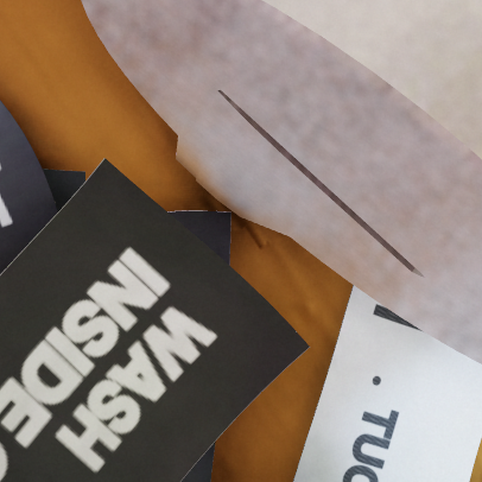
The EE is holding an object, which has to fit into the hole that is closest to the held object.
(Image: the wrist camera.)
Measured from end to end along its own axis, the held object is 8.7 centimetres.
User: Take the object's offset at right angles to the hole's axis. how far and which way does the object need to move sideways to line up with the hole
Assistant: 6.4 mm right

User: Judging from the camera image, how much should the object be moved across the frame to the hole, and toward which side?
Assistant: 6.4 mm toward the right

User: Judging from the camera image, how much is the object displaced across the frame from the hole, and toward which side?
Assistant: 6.4 mm toward the left

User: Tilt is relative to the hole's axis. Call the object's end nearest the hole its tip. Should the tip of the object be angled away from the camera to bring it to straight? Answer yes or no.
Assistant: yes
